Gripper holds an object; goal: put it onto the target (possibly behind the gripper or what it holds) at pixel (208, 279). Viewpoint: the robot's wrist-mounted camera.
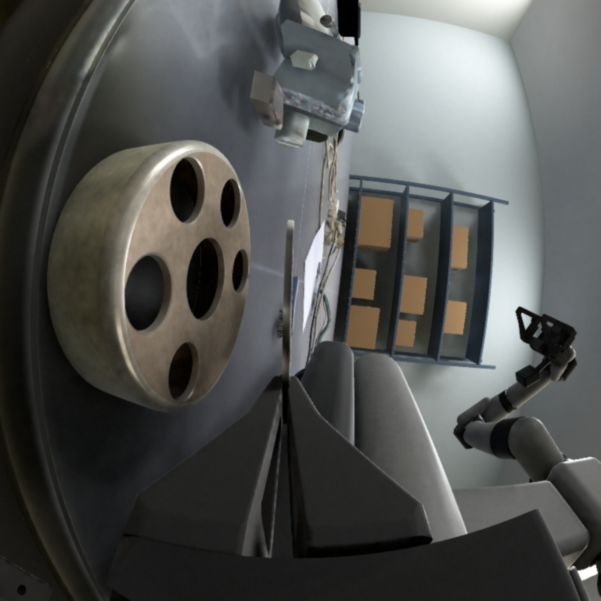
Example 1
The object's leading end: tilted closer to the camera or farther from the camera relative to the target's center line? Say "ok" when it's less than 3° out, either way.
Closer

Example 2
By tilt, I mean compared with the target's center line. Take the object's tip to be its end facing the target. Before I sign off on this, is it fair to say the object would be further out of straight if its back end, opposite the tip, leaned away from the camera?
Yes

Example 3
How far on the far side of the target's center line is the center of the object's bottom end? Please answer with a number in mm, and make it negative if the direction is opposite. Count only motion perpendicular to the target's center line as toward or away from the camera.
30.2

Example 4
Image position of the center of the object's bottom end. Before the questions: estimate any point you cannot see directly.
(285, 322)

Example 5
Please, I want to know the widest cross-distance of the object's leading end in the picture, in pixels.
204

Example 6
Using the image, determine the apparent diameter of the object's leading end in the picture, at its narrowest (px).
5

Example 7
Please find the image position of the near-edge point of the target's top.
(118, 255)

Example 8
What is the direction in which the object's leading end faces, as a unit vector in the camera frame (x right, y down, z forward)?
[-1.00, -0.02, -0.03]

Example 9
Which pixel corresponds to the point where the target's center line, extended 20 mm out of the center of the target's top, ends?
(257, 284)

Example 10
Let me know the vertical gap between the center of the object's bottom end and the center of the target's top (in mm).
26.3

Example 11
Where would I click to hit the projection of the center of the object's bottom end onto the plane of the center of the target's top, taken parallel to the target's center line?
(232, 314)

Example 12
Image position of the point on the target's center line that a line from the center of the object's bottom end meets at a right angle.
(274, 286)

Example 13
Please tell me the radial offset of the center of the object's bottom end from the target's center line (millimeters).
33.1
